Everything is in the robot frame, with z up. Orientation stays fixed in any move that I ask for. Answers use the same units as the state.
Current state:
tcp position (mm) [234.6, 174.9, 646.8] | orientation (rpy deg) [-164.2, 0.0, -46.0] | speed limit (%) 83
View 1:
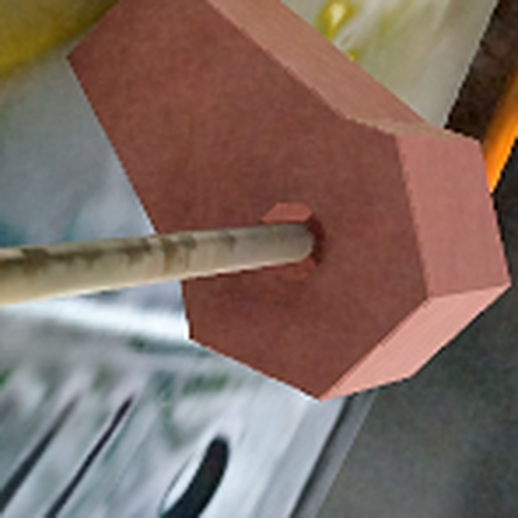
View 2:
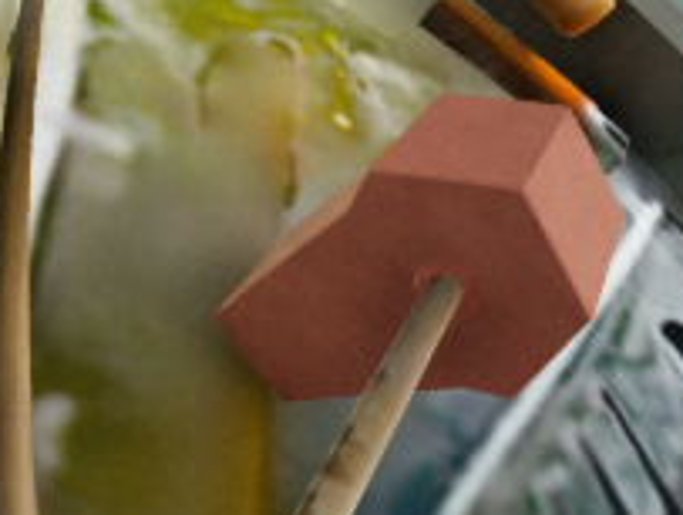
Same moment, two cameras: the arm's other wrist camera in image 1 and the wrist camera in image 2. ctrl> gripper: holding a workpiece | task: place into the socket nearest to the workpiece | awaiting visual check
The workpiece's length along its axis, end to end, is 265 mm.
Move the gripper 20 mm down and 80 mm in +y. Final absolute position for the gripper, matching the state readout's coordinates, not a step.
[234.6, 254.9, 626.8]
